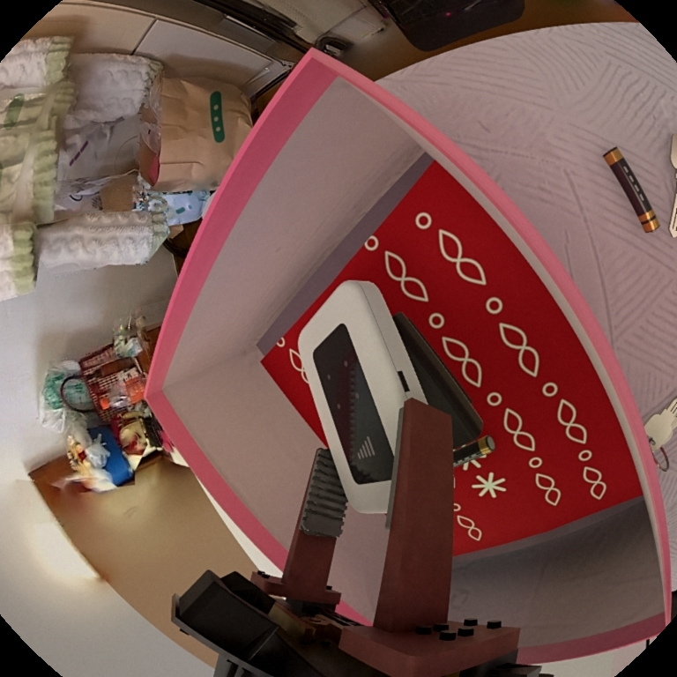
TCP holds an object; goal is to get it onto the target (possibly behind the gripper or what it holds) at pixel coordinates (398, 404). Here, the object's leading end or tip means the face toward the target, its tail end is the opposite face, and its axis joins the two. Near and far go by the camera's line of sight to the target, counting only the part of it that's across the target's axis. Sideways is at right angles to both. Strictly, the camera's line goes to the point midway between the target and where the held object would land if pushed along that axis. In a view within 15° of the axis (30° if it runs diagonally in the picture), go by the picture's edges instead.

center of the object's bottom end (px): [375, 401]
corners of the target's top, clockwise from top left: [325, 369], [388, 318], [478, 439], [404, 470]
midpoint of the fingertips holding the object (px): [372, 439]
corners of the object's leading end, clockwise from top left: [374, 273], [463, 494], [372, 503], [315, 336]
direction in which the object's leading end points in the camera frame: [0.81, -0.07, 0.58]
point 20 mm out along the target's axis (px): [384, 424]
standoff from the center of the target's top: 0.026 m
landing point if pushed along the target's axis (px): [396, 377]
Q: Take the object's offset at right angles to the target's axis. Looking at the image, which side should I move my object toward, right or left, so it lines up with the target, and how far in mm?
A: Right, 10 mm
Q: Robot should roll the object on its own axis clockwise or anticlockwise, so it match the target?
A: anticlockwise
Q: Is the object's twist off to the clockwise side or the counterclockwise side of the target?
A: clockwise
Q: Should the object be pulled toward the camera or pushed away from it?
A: pushed
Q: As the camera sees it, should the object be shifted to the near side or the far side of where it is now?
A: the far side
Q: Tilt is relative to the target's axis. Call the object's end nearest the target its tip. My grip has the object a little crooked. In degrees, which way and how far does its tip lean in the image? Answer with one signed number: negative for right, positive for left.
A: -26°
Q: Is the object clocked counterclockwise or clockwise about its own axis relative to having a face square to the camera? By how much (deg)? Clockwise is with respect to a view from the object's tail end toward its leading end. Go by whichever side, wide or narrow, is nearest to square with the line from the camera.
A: 8° counterclockwise
